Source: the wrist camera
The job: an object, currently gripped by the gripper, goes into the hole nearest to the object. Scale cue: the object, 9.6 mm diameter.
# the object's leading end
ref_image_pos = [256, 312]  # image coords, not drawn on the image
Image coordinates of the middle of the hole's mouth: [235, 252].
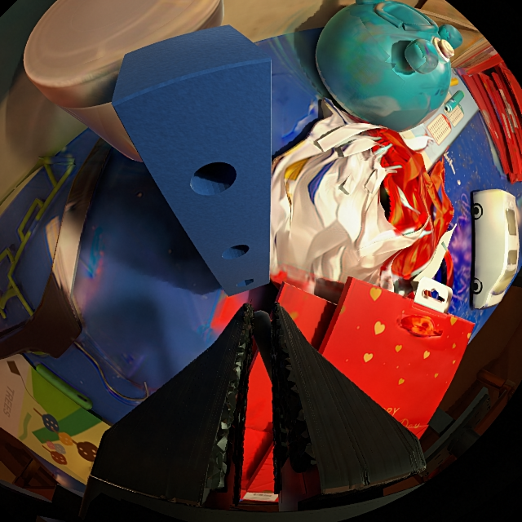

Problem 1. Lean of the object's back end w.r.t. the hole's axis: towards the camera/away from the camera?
away
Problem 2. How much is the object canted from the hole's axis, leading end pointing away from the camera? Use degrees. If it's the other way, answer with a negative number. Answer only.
-14.9
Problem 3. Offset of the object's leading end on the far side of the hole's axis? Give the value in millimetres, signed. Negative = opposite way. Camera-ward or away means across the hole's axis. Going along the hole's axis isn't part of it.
+4.3
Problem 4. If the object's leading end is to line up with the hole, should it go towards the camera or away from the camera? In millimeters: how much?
towards, 4.3 mm
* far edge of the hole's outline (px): [237, 257]
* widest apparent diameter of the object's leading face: 18 px
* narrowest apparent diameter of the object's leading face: 2 px
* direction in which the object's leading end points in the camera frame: [-0.34, -0.94, 0.09]
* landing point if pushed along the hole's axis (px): [236, 255]
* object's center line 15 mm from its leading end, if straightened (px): [267, 344]
